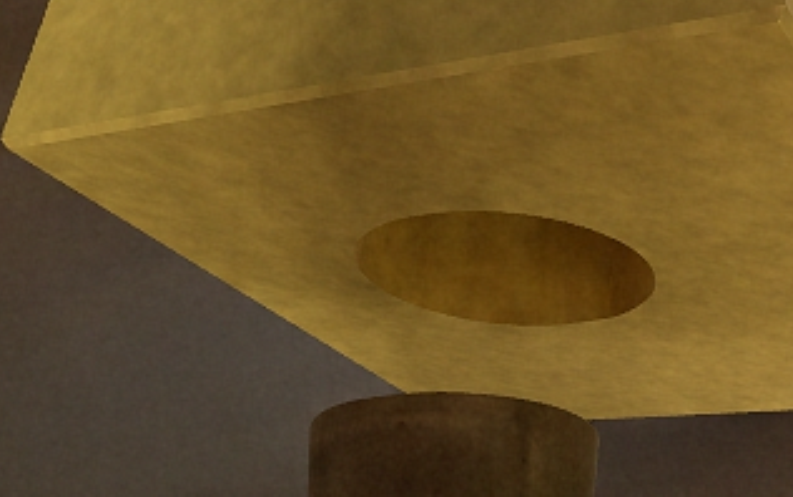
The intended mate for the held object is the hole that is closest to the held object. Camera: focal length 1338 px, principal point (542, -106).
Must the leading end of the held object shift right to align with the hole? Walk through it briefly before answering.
Leading end at (455, 431), hole at (504, 273)
Gap along the axis ≈ 12.4 mm
Pushed straight in, it lands at (475, 266)
Its miss has a component of 30.2 px left
Scale that way ≈ 12.76 px/mm
Offset = 30.2 / 12.76 = 2.4 mm
Final answer: yes

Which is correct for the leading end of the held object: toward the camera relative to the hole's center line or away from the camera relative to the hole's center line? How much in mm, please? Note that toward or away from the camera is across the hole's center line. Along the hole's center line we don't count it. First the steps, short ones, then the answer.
Leading end at (455, 431), hole at (504, 273)
Gap along the axis ≈ 12.4 mm
Pushed straight in, it lands at (475, 266)
Its miss has a component of 3.3 px toward the camera
Scale that way ≈ 4.71 px/mm
Offset = 3.3 / 4.71 = 0.7 mm
Final answer: toward, 0.7 mm

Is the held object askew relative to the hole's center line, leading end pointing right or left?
left

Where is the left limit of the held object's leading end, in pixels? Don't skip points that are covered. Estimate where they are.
(310, 425)

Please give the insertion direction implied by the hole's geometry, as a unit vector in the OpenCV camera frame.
[0.08, -0.80, 0.60]

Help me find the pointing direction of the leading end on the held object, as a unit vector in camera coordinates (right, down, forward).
[0.02, -0.81, 0.59]

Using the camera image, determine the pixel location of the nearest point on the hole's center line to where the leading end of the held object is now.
(487, 437)
